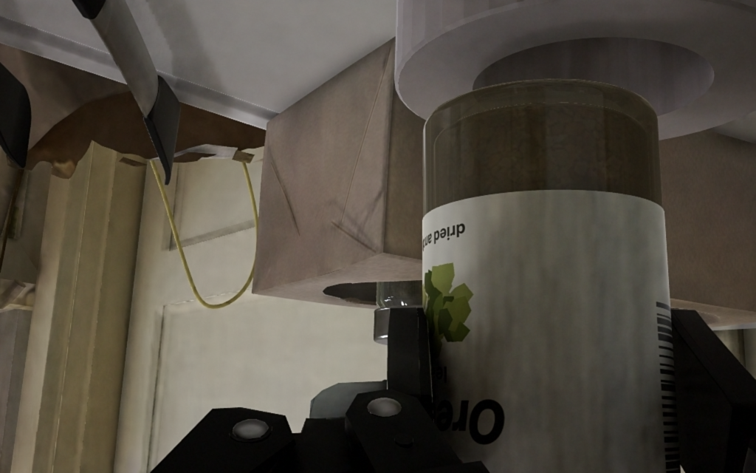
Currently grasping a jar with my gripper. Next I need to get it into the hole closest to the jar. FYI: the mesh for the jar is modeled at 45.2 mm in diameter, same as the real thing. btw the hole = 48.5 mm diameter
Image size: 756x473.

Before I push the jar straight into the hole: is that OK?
Not yet. Move the jar 1.04 cm right and 1.09 cm to the far side. Then slide it straight in.
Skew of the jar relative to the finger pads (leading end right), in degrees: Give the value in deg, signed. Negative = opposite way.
0
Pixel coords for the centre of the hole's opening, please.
(589, 88)
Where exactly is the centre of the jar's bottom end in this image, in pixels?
(537, 118)
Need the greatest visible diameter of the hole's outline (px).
242 px
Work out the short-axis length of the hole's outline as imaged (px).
89 px
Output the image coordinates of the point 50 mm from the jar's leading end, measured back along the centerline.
(545, 375)
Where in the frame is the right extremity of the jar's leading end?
(654, 110)
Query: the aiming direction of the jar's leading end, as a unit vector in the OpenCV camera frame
[0.01, -0.98, 0.21]
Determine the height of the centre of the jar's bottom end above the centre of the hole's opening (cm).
1.01 cm
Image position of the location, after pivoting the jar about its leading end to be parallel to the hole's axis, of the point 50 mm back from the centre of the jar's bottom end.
(539, 375)
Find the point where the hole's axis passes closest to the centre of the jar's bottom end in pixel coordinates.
(590, 134)
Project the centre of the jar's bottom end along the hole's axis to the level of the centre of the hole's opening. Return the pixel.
(536, 70)
